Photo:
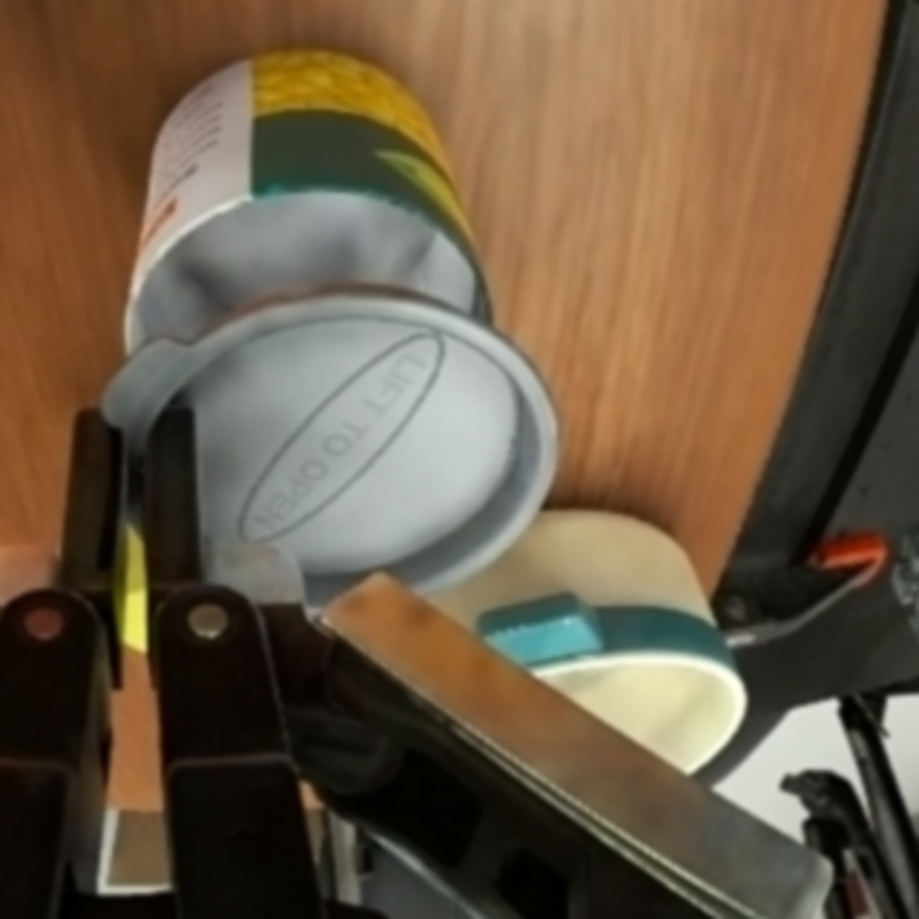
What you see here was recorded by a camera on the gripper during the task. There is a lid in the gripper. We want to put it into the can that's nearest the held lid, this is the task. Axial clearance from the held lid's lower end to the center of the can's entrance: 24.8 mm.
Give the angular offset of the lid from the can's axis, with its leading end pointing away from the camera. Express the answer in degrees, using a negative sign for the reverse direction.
6
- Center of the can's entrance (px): [311, 342]
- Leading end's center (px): [335, 443]
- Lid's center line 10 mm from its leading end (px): [340, 486]
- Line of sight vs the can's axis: 40 degrees
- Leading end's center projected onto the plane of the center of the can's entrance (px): [327, 341]
